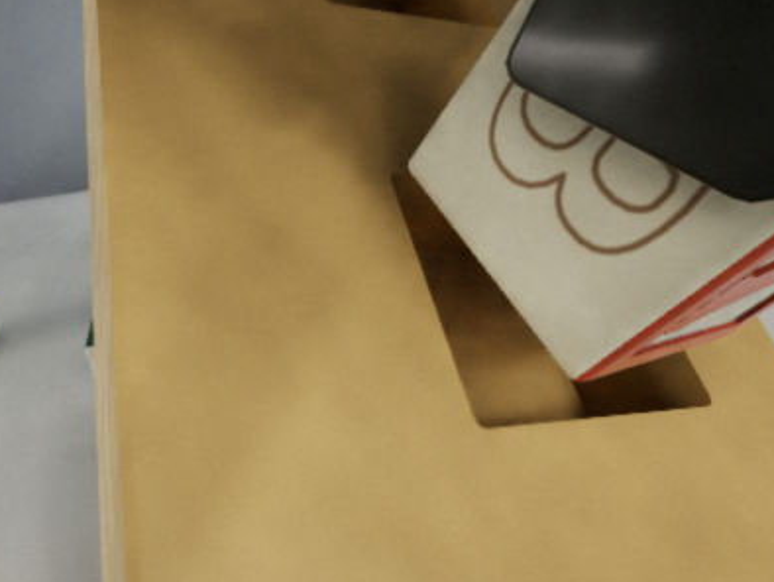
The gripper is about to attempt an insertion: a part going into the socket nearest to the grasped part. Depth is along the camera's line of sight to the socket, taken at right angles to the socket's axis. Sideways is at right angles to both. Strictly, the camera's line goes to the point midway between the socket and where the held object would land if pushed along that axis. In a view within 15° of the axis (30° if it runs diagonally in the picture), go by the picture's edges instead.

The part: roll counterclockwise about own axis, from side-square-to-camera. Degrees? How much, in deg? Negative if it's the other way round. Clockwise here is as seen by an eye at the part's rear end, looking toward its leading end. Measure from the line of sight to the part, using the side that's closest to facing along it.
-19.7
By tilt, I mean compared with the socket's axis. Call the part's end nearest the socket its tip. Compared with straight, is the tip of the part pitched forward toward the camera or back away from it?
The tip is pitched forward toward the camera.
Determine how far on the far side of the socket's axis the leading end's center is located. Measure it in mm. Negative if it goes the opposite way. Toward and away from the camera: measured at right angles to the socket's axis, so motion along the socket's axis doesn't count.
0
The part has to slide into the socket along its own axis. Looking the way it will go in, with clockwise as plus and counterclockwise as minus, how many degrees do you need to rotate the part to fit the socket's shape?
+11.6°
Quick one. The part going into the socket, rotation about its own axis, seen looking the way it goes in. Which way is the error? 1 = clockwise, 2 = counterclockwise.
2
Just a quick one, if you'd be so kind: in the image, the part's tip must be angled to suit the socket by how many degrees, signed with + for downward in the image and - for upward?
-4.5°
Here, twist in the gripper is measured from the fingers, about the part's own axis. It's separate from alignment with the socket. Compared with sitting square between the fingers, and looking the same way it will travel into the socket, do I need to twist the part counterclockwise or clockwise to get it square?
counterclockwise
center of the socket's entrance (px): x=544, y=284
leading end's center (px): x=560, y=253
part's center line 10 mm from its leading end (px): x=627, y=189
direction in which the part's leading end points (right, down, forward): [-0.35, 0.64, 0.69]
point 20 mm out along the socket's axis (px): x=683, y=177
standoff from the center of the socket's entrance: 5 mm
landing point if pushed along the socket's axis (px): x=534, y=274
